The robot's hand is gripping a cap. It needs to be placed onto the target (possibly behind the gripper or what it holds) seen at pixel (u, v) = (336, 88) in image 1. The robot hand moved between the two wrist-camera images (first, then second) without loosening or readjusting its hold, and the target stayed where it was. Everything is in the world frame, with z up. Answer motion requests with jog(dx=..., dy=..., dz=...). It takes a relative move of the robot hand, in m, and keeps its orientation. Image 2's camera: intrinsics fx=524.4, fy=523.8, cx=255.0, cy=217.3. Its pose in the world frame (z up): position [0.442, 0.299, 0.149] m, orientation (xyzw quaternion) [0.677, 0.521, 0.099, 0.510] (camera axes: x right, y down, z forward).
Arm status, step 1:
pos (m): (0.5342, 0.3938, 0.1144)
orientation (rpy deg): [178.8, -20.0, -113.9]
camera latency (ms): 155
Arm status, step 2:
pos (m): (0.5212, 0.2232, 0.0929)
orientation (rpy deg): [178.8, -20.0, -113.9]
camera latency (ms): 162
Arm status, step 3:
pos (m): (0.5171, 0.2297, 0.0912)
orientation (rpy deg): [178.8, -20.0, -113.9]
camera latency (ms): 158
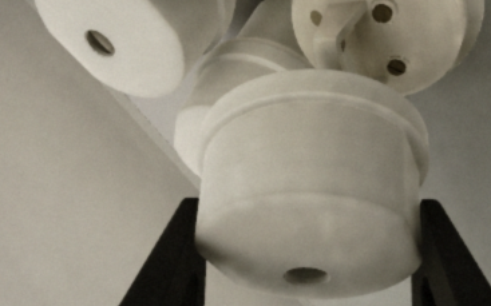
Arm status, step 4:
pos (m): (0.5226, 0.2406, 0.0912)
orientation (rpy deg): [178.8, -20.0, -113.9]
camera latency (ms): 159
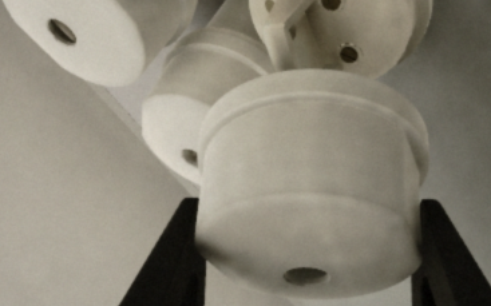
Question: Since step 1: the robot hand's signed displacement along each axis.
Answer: (-0.0116, -0.1532, -0.0232)
